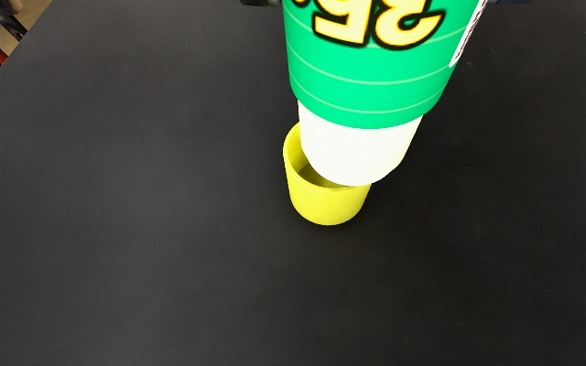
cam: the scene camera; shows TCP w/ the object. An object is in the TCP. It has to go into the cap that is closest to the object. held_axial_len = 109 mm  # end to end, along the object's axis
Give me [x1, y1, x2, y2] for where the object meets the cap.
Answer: [160, 0, 500, 340]
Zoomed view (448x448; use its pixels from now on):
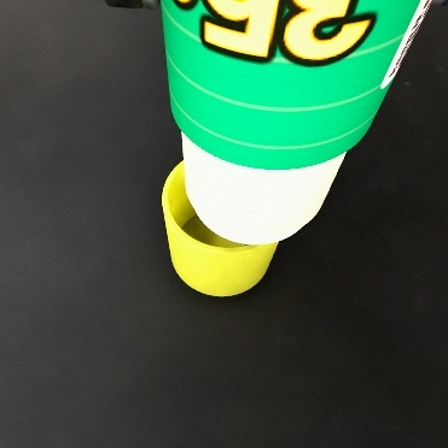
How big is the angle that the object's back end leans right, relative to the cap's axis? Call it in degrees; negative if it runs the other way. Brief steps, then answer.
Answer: Lower end at (251, 194)
30 mm back along its center line: (275, 61)
If it were straight, that would be at (279, 67)
The difference has a component of 4.8 px left
At about 7.46 px/mm, that's 4.8 / 7.46 = 0.6 mm
Its back end leans asin(0.6 / 30) = 1° that way, so its lower end points right
=> -1
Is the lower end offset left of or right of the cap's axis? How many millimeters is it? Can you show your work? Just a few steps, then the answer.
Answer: Lower end at (251, 194), cap at (226, 195)
Gap along the axis ≈ 8.9 mm
Pushed straight in, it lands at (246, 217)
Its miss has a component of 23.4 px right
Scale that way ≈ 4.35 px/mm
Offset = 23.4 / 4.35 = 5.4 mm
=> Right, 5.4 mm
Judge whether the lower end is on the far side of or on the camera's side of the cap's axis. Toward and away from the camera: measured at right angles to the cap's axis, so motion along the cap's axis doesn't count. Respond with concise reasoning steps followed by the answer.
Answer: Lower end at (251, 194), cap at (226, 195)
Gap along the axis ≈ 8.9 mm
Pushed straight in, it lands at (246, 217)
Its miss has a component of 18.4 px towards the camera
Scale that way ≈ 3.59 px/mm
Offset = 18.4 / 3.59 = 5.1 mm
=> Camera's side
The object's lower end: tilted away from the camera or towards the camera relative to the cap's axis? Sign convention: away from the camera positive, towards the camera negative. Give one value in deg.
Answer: -2
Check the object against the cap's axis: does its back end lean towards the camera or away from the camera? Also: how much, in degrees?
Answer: Away, 2°
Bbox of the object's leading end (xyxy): [191, 150, 313, 246]
